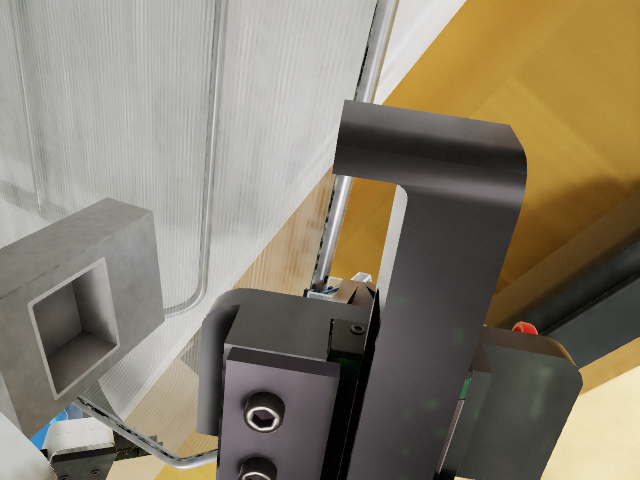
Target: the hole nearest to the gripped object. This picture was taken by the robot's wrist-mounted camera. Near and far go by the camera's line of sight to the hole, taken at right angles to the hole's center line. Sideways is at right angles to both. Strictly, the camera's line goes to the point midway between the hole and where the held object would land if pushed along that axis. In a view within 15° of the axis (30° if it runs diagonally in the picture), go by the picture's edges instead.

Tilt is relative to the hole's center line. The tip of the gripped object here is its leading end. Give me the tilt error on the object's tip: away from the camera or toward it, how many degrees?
Toward the camera, 3°

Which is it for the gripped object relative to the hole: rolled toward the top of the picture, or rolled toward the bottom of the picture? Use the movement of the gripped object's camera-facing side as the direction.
up

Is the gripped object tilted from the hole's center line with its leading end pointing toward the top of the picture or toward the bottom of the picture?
down

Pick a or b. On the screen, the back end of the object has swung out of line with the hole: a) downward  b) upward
b

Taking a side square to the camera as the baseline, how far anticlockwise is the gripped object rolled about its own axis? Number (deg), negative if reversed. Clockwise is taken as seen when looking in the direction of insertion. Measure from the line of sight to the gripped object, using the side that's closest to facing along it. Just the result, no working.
20

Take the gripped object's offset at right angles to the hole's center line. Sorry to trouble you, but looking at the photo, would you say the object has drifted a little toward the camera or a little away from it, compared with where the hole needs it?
away

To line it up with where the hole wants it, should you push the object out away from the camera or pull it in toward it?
Pull in

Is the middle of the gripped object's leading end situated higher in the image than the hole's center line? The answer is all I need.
yes

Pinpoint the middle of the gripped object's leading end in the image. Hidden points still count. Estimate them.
[308, 323]

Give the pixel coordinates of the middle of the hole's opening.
[80, 327]

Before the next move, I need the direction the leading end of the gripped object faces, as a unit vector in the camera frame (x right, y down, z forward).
[-0.94, -0.22, 0.24]

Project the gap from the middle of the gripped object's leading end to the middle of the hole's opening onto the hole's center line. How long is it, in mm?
85.7 mm

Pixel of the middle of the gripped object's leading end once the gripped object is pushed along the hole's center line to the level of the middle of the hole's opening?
[118, 258]

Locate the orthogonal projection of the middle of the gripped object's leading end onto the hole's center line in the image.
[275, 408]
